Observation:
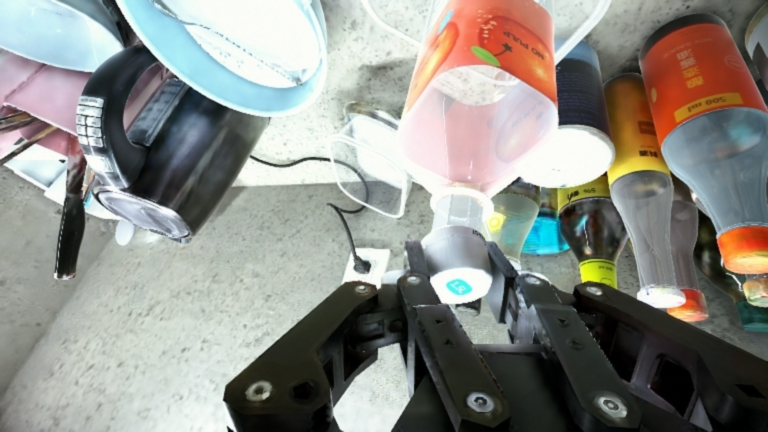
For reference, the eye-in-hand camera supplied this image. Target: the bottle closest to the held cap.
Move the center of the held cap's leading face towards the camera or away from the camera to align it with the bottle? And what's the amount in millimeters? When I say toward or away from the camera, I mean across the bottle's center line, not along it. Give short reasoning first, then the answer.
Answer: Leading end at (452, 247), bottle at (454, 238)
Gap along the axis ≈ 9.2 mm
Pushed straight on, it lands at (454, 230)
Its miss has a component of 7.5 px towards the camera
Scale that way ≈ 0.97 px/mm
Offset = 7.5 / 0.97 = 7.7 mm
Answer: 7.7 mm away

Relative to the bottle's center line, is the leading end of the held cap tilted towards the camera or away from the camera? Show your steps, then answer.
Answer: If it were straight, the held cap would be seen about 63° from end-on
It's seen about 52° from end-on
Its tail end leans 63 - 52 = 11° towards the camera, so its leading end points away from the camera
Answer: away

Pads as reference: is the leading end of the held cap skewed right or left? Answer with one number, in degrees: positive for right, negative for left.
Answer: 0
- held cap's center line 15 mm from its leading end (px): (456, 273)
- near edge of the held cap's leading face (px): (453, 224)
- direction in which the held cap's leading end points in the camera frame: [0.00, -0.72, 0.69]
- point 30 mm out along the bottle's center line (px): (447, 294)
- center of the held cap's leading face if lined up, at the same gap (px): (452, 254)
